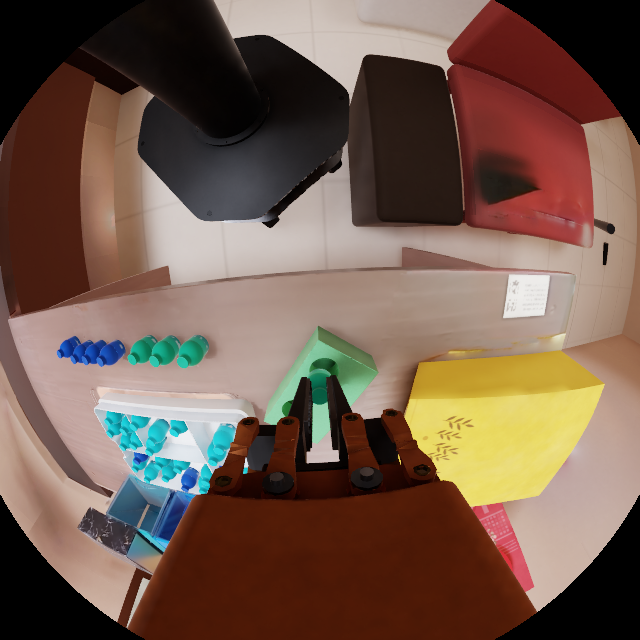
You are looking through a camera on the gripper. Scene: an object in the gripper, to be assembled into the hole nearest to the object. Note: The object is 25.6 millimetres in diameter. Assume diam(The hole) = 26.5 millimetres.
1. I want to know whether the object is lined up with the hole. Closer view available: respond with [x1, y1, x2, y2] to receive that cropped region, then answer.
[280, 340, 380, 440]
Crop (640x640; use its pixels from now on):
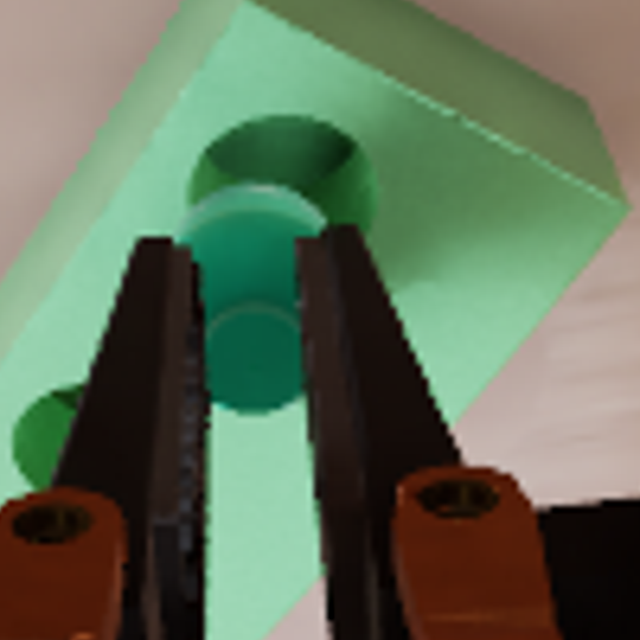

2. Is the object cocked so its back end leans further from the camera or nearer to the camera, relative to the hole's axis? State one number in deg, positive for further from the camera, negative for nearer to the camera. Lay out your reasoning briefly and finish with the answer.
If it were straight, the object would be seen about 34° from end-on
It's seen about 17° from end-on
Its back end leans 34 - 17 = 17° nearer to the camera, so its leading end points further from the camera
Final answer: -17

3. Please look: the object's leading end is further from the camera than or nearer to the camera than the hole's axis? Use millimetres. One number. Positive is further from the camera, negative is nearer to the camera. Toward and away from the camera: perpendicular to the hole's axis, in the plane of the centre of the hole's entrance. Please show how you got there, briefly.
Leading end at x=253, y=263, hole at x=283, y=198
Gap along the axis ≈ 4.3 mm
Pushed straight in, it lands at x=253, y=247
Its miss has a component of 47.4 px further from the camera
Scale that way ≈ 6.05 px/mm
Offset = 47.4 / 6.05 = 7.8 mm
Final answer: +7.8

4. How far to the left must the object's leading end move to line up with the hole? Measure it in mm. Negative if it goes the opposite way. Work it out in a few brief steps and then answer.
Leading end at x=253, y=263, hole at x=283, y=198
Gap along the axis ≈ 4.3 mm
Pushed straight in, it lands at x=253, y=247
Its miss has a component of 31.2 px to the left
Scale that way ≈ 7.2 px/mm
Offset = 31.2 / 7.2 = 4.3 mm
Final answer: -4.3

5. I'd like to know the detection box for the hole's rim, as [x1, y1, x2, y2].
[187, 115, 378, 277]

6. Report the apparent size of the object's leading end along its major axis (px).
171 px

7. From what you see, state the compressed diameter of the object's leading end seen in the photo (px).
161 px

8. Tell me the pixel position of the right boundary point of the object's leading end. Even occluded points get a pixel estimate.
x=339, y=260

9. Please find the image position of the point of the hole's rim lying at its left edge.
x=186, y=201

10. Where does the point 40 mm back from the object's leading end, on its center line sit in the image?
x=254, y=362

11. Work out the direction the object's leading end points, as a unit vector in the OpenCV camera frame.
[-0.01, -0.05, 1.00]

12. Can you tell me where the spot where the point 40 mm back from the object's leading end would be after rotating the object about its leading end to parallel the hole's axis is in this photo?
x=256, y=449

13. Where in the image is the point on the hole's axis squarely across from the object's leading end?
x=283, y=214
